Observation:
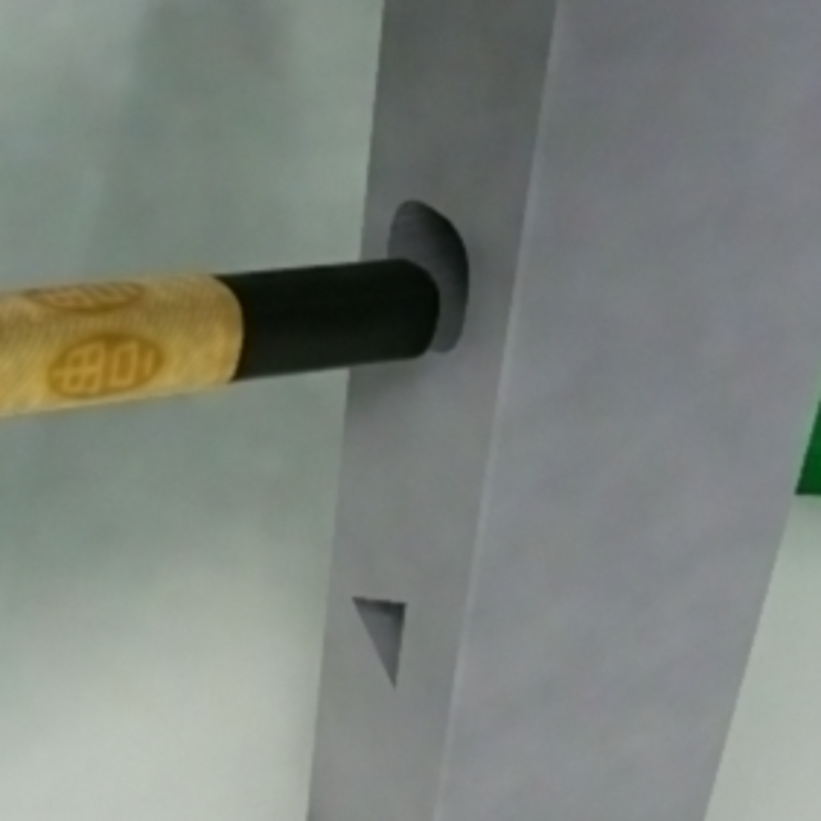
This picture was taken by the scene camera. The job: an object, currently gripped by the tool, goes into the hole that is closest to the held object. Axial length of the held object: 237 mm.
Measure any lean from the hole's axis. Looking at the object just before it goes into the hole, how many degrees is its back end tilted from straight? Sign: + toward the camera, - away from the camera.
+9°
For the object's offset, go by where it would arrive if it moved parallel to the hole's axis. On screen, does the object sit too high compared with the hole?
No
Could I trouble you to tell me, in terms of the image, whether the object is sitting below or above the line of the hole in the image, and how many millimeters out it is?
Below, 2.0 mm
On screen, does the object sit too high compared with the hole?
No
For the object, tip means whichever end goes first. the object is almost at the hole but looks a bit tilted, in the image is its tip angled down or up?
its tip is angled down.
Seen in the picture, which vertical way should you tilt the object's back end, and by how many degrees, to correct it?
Down, 5°
